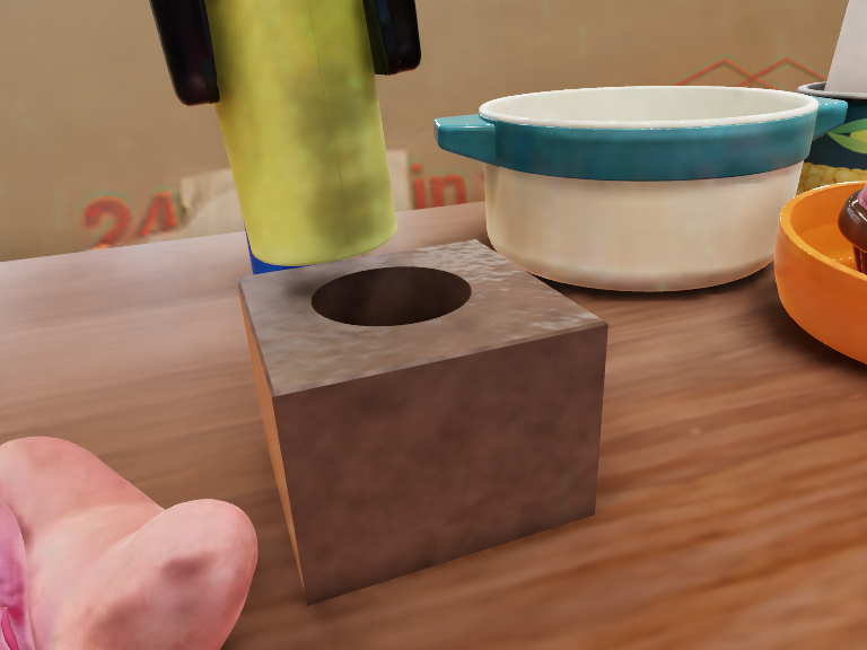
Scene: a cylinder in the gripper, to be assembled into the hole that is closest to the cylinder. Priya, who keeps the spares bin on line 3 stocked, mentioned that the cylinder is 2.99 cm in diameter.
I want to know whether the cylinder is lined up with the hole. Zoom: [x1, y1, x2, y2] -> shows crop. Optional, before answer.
[100, 0, 550, 450]
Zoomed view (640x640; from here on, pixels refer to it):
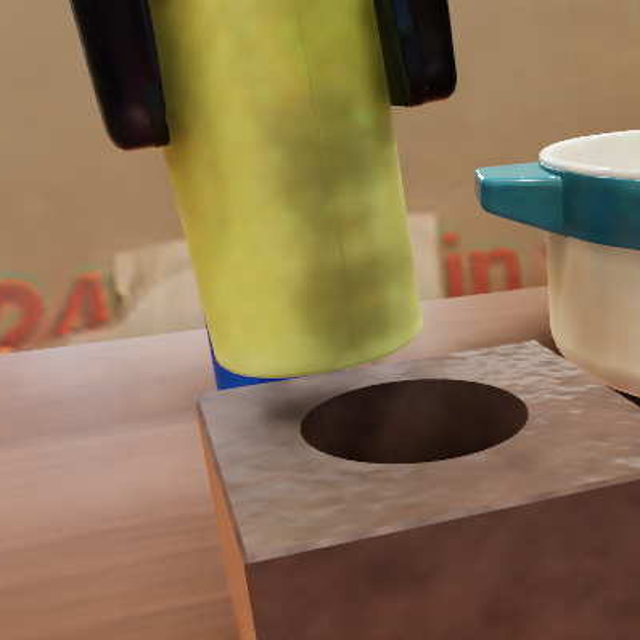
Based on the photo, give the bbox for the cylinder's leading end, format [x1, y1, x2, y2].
[217, 308, 423, 380]
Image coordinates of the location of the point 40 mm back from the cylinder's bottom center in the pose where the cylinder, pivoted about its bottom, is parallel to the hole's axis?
(284, 38)
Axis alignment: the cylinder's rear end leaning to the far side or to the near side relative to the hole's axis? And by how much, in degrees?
near side, 1°
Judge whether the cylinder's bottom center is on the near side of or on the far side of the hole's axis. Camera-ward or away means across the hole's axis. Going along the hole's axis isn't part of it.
far side
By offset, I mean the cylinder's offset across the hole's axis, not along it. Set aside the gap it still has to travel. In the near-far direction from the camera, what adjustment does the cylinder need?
Move it nearer the camera.
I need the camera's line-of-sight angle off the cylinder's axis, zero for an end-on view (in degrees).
73°
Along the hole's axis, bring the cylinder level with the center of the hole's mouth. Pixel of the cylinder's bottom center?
(328, 401)
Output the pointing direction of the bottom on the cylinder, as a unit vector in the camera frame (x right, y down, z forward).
[0.12, 0.89, 0.44]
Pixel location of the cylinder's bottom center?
(320, 341)
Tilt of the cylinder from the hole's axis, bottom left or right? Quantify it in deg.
right, 4°
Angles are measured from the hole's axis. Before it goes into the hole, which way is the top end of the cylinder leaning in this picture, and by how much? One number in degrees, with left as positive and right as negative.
4°
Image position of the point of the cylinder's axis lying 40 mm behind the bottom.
(261, 40)
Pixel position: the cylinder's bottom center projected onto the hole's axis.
(409, 353)
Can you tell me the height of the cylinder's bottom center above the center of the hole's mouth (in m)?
0.009 m
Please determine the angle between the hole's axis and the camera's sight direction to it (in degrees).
69°
